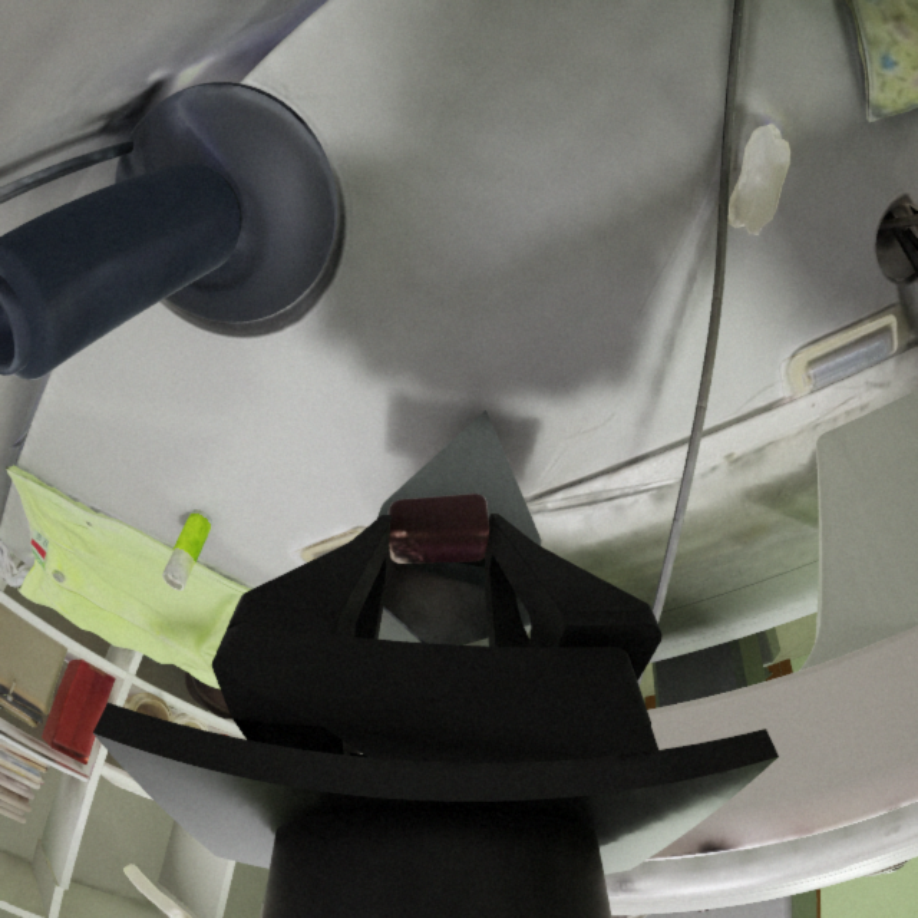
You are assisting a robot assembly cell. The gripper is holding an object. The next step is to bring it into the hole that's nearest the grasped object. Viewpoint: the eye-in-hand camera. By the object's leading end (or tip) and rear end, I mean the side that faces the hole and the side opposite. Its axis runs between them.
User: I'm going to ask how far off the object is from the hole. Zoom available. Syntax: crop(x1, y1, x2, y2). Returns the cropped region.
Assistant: crop(320, 390, 550, 620)
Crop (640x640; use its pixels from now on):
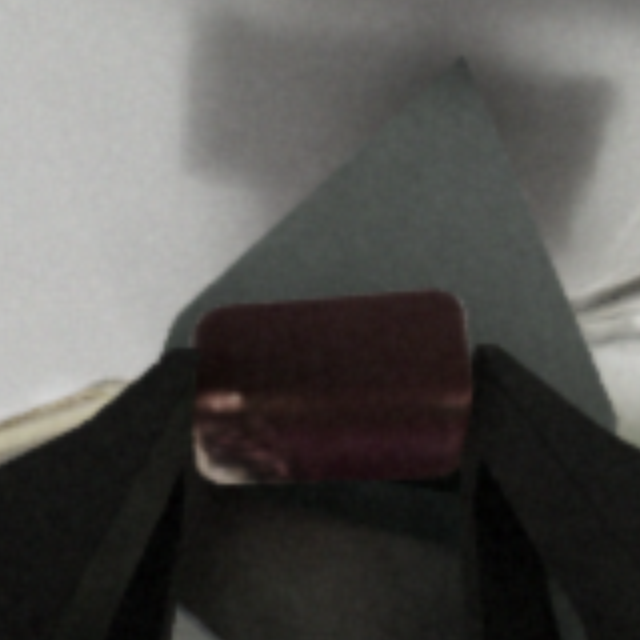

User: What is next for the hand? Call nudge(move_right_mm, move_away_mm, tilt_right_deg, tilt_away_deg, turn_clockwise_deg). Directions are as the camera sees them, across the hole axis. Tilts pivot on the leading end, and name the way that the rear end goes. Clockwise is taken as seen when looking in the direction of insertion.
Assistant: nudge(6.7, -1.0, 9, 10, 13)

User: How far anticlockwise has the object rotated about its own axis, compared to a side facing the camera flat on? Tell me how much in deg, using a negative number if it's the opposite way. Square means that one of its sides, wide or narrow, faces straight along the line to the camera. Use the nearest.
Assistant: -6

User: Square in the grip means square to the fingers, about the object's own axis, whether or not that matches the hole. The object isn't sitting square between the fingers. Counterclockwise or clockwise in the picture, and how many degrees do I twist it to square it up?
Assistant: Clockwise, 4°

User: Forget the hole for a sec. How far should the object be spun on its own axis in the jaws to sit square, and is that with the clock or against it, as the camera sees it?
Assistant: 4 degrees with the clock
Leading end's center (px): (328,436)
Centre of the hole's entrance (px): (374,474)
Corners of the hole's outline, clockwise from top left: (257,393), (513,452), (499,558), (227,496)
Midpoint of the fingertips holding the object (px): (333,392)
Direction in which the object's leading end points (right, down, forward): [0.03, 0.60, 0.80]
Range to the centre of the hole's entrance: 16.9 cm
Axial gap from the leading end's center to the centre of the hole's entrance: 4 mm
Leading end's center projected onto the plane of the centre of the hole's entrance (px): (324,455)
